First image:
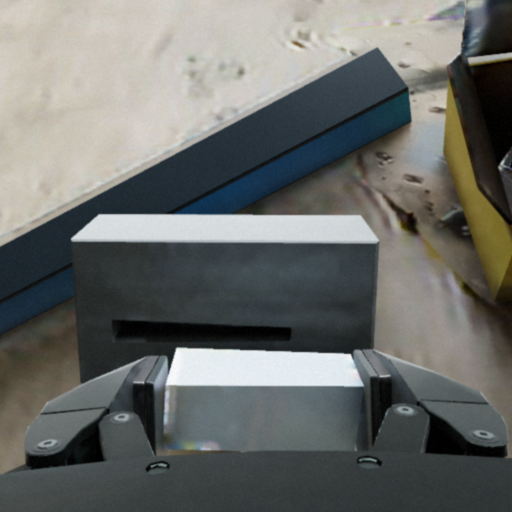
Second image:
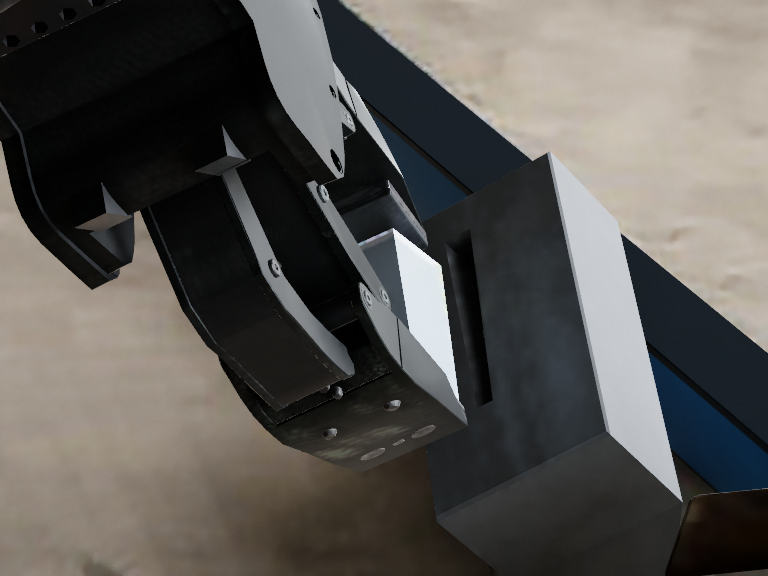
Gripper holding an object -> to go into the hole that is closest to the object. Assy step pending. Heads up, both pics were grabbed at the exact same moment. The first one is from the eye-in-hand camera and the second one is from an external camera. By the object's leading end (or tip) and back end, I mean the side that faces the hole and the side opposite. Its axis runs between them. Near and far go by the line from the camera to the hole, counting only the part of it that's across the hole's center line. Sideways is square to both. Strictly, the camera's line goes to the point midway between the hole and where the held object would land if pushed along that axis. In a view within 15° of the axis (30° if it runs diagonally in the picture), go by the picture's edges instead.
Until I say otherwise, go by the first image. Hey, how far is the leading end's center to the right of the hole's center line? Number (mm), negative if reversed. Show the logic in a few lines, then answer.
Leading end at (263, 351), hole at (201, 330)
Gap along the axis ≈ 14.5 mm
Pushed straight in, it lands at (262, 330)
Its miss has a component of 61.1 px to the right
Scale that way ≈ 3.37 px/mm
Offset = 61.1 / 3.37 = 18.1 mm
So: 18.1
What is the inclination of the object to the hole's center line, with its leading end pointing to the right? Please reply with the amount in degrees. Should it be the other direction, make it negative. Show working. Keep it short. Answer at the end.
Leading end at (263, 351)
10 mm back along its center line: (262, 369)
If it were straight, that would be at (263, 369)
The difference has a component of 0.6 px to the left
At about 3.9 px/mm, that's 0.6 / 3.9 = 0.2 mm
Its back end leans asin(0.2 / 10) = 1° that way, so its leading end points to the right
So: 1
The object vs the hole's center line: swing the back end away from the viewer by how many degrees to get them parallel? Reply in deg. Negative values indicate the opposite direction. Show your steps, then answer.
If it were straight, the object would be seen about 26° from end-on
It's seen about 26° from end-on
Its back end leans 26 - 26 = 0°
So: 0
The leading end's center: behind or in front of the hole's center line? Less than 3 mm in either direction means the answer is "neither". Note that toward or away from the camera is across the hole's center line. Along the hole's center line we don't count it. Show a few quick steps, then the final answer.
The first image: leading end at (263, 351), hole at (201, 330)
The second image: leading end at (450, 342), hole at (473, 315)
Let g be the gap along the axis, d the offset away from the first image's camera, and s the offset to the right in the first image
s ≈ 18.1 mm
In the first image it looks 2.0 mm out along the axis: 0.41 g + 0.9 d - 0.11 s = 2.0
In the second image it looks -0.3 mm out along the axis: 0.74 g + 0.37 d - 0.56 s = -0.3
Solving: g = 14.3 mm, d = -2.1 mm
So: neither
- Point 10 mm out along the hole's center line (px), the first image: (197, 344)
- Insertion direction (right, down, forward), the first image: [0.03, -0.23, 0.97]
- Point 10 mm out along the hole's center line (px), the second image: (450, 294)
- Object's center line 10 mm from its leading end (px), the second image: (425, 319)
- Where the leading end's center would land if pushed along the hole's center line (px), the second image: (484, 373)
